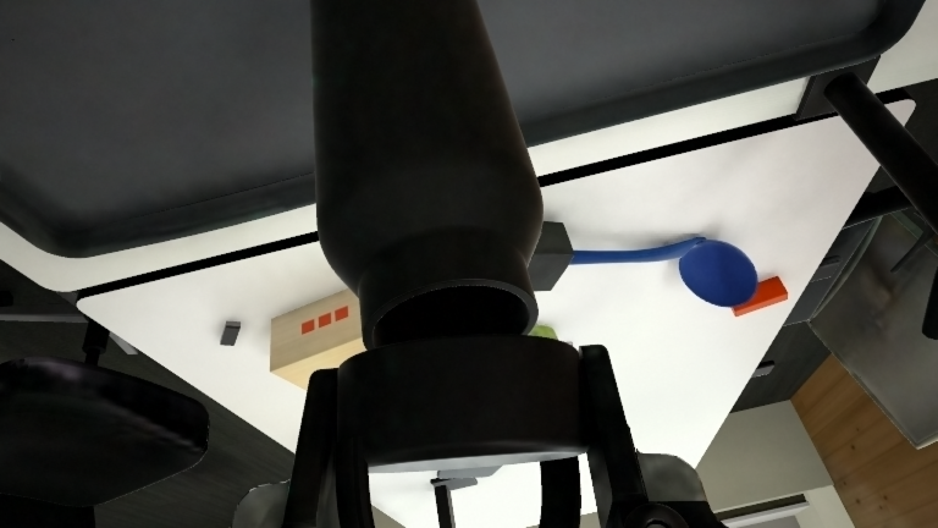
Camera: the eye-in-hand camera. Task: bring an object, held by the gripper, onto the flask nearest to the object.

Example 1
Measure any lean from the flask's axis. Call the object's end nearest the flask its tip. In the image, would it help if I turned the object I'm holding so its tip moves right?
No
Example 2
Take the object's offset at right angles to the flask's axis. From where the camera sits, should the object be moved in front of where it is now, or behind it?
behind
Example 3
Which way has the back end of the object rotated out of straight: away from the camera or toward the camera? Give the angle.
Away from the camera, 13°
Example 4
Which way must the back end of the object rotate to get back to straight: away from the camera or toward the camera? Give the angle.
Toward the camera, 13°
